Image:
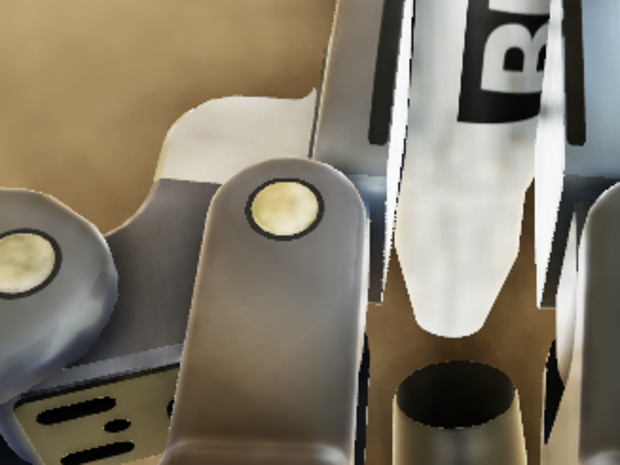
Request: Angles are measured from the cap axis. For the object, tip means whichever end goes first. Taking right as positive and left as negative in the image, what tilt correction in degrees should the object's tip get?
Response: 7°
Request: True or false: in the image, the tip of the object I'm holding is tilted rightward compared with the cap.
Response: False
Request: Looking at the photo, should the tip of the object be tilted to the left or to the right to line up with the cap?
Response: To the right.
